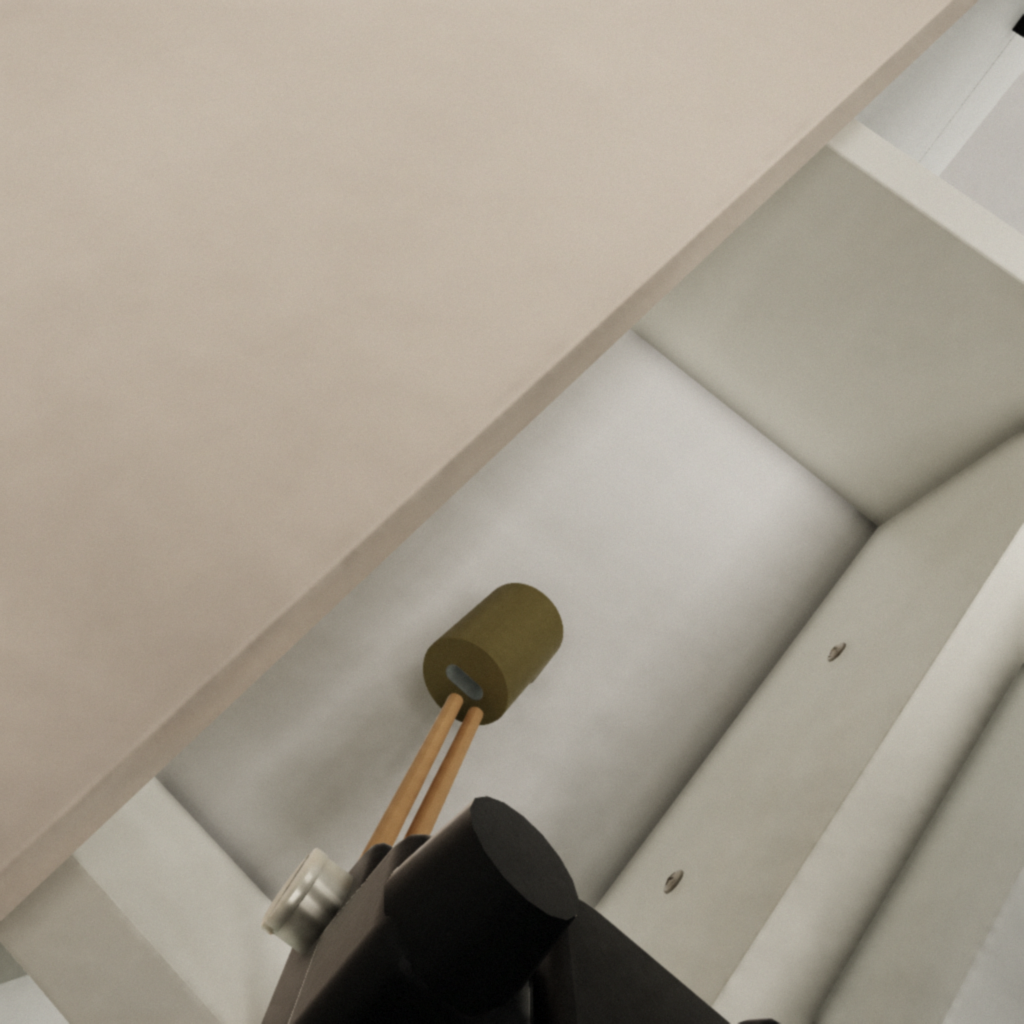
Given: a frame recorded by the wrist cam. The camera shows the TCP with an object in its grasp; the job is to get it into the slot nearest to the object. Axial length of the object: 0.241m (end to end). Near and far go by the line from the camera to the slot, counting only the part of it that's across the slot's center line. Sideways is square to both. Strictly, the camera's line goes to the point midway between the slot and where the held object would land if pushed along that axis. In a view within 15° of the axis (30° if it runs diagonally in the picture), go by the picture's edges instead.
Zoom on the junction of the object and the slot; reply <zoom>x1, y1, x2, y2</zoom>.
<zoom>340, 610, 530, 800</zoom>
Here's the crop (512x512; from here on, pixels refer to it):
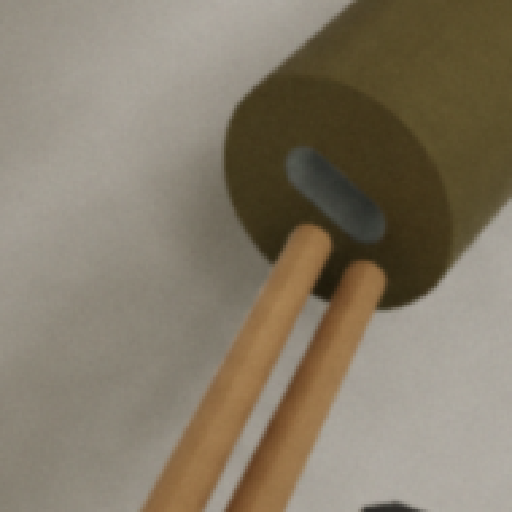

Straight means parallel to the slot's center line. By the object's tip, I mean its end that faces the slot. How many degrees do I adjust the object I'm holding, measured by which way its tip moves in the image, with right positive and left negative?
12°

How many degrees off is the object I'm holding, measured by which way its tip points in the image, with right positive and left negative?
-12°

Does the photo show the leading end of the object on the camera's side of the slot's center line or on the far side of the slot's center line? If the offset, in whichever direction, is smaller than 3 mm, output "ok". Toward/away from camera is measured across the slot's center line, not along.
ok

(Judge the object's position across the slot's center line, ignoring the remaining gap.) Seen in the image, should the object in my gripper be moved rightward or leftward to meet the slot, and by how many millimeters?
Leftward, 5 mm

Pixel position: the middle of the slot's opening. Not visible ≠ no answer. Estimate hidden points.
(334, 195)

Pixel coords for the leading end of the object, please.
(341, 254)

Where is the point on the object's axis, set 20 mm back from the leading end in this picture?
(281, 375)

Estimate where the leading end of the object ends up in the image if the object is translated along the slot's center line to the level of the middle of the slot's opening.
(365, 229)
